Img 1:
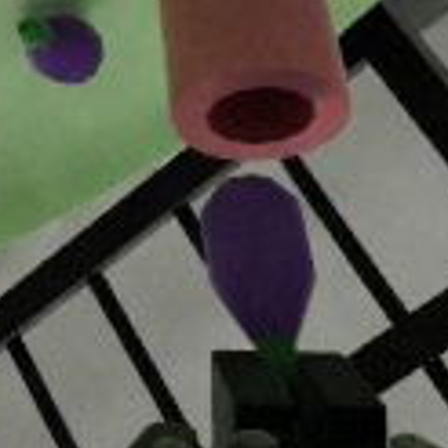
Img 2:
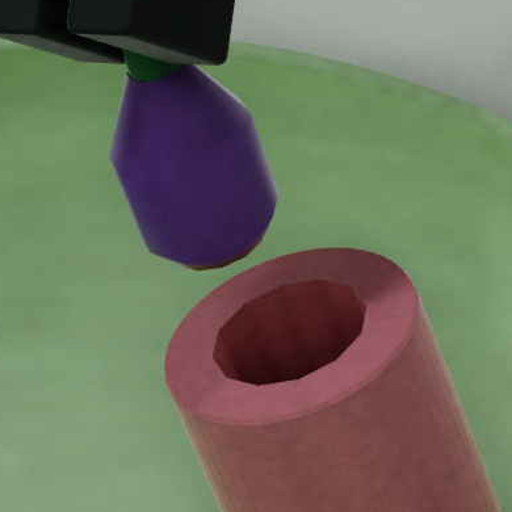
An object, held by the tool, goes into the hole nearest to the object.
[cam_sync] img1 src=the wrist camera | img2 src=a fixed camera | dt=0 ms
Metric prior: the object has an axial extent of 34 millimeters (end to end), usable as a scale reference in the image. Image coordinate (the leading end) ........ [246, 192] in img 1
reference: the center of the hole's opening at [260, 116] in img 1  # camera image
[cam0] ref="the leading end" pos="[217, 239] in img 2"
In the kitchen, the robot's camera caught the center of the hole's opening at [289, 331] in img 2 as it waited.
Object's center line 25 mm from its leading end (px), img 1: [277, 358]
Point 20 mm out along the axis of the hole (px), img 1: [280, 235]
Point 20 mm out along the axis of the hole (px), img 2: [230, 187]
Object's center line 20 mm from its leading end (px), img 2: [162, 88]
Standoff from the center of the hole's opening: 13.0 mm
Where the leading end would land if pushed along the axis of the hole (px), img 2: [256, 332]
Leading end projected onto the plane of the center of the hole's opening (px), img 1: [235, 116]
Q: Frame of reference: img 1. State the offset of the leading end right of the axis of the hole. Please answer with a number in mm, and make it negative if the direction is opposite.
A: -4.0
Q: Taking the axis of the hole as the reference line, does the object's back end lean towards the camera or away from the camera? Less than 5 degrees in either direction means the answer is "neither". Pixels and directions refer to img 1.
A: neither
